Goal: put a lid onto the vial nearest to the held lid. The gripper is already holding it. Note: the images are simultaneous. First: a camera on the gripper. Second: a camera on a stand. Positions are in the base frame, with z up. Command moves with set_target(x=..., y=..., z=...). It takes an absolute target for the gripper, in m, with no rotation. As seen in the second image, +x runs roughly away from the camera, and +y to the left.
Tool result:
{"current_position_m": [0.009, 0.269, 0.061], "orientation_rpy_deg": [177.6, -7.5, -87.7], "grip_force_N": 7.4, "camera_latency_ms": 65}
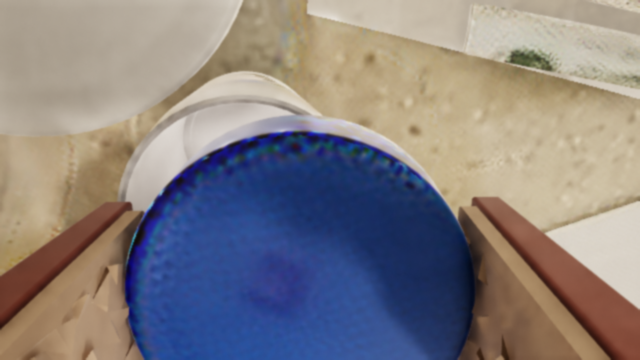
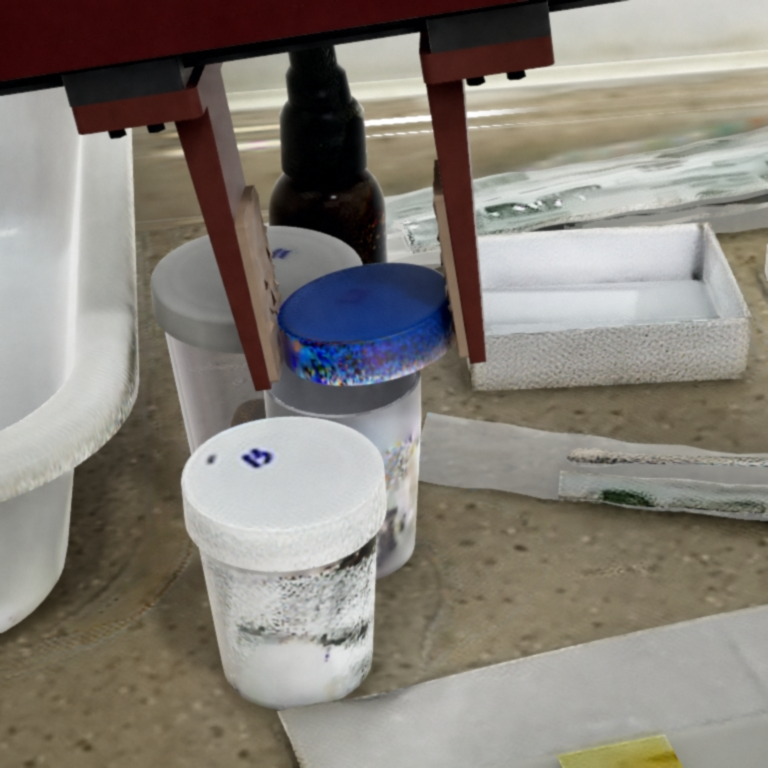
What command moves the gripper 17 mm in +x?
set_target(x=0.026, y=0.269, z=0.061)
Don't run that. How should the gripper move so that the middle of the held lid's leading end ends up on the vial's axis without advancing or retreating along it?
set_target(x=0.012, y=0.277, z=0.061)
